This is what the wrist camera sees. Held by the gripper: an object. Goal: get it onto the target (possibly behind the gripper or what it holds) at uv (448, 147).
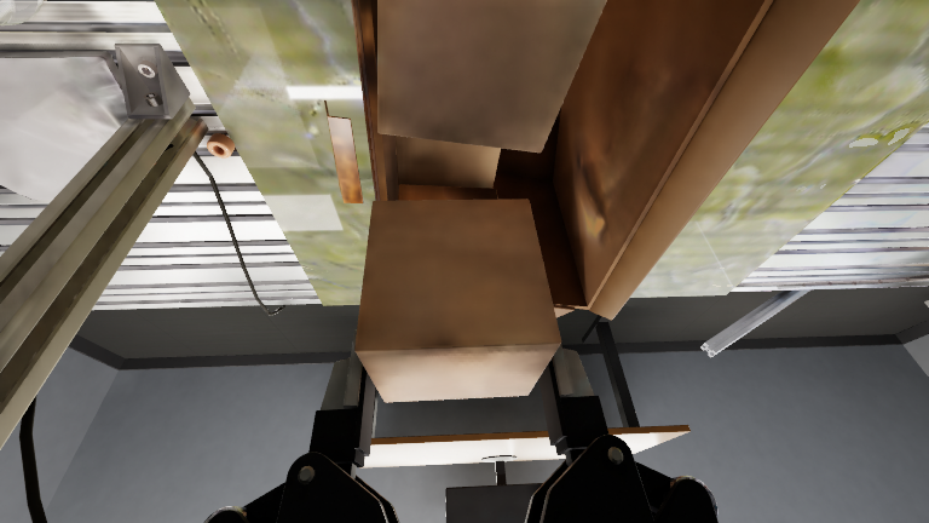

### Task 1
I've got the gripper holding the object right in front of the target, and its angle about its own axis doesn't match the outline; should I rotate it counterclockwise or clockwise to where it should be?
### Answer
Rotate it 3° clockwise.

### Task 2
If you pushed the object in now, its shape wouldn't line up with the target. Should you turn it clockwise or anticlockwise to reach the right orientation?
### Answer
Turn it clockwise.
